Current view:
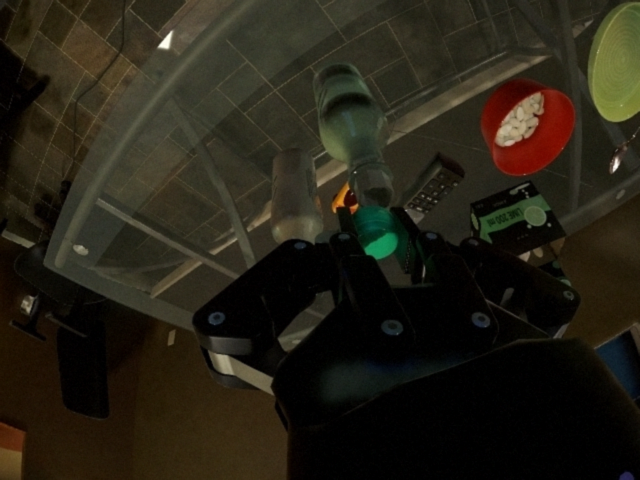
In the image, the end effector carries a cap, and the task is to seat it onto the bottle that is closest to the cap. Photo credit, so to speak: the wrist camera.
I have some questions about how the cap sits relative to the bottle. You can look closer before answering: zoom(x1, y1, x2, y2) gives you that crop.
zoom(300, 170, 420, 290)
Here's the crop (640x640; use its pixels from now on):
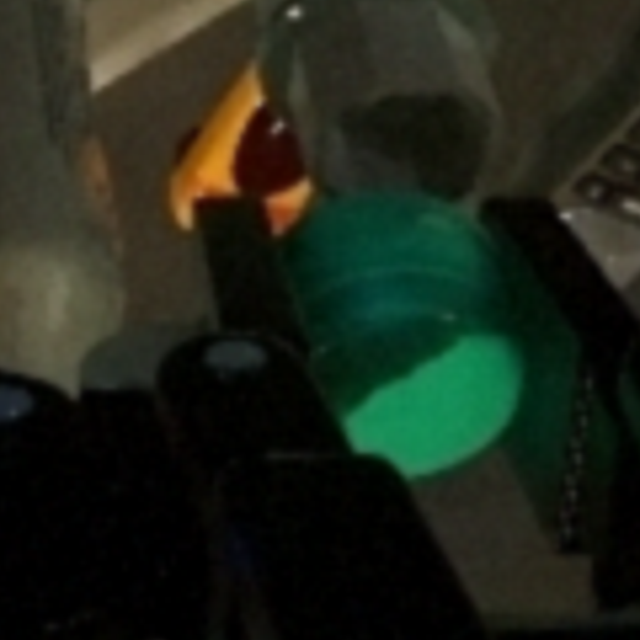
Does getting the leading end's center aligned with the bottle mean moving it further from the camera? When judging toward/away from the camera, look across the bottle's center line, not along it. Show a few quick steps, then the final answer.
Leading end at [375, 282], bottle at [407, 153]
Gap along the axis ≈ 7.4 mm
Pushed straight on, it lands at [361, 229]
Its miss has a component of 61.1 px further from the camera
Scale that way ≈ 6.49 px/mm
Offset = 61.1 / 6.49 = 9.4 mm
Final answer: No
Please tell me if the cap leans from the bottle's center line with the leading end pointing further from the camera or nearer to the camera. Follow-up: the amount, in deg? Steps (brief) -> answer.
If it were straight, the cap would be seen about 51° from end-on
It's seen about 46° from end-on
Its rear end leans 51 - 46 = 5° nearer to the camera, so its leading end points further from the camera
Final answer: Further, 5 deg
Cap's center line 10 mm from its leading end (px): [389, 354]
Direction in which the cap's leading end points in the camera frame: [-0.02, -0.75, 0.66]
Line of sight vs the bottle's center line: 47 deg
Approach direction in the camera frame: [-0.09, -0.79, 0.61]
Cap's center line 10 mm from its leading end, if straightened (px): [394, 358]
